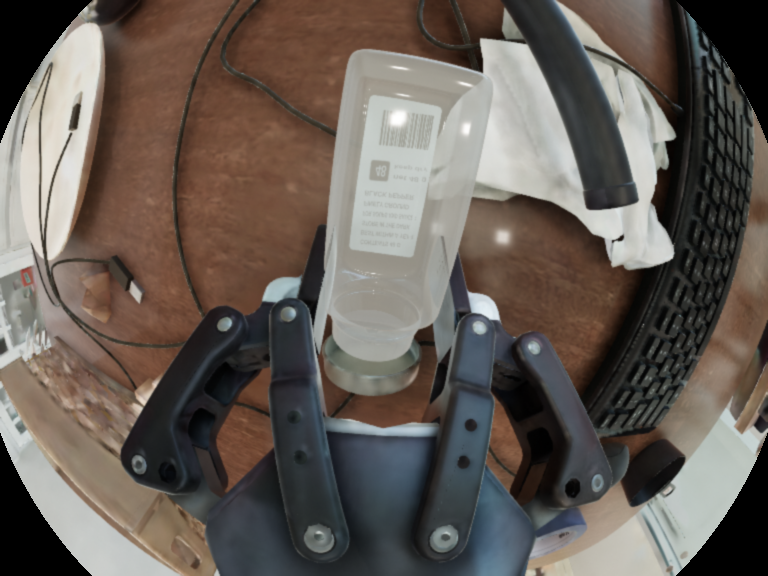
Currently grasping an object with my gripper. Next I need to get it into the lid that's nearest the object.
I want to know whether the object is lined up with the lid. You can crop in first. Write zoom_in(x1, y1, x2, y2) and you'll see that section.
zoom_in(200, 90, 620, 510)
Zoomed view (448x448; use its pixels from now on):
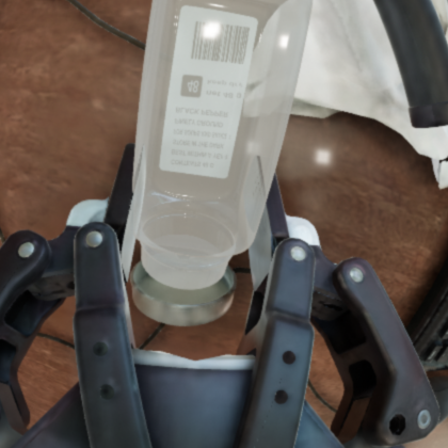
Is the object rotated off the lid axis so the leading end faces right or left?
left
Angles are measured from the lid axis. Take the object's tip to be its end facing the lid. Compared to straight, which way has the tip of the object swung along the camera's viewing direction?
Away from the camera
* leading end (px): [184, 259]
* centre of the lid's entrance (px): [183, 274]
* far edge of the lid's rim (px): [185, 252]
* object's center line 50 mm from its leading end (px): [203, 145]
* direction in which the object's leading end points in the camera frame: [-0.15, 0.86, 0.49]
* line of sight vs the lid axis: 60°
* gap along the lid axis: 6.0 mm
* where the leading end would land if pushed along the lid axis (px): [183, 271]
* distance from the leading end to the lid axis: 2.6 mm
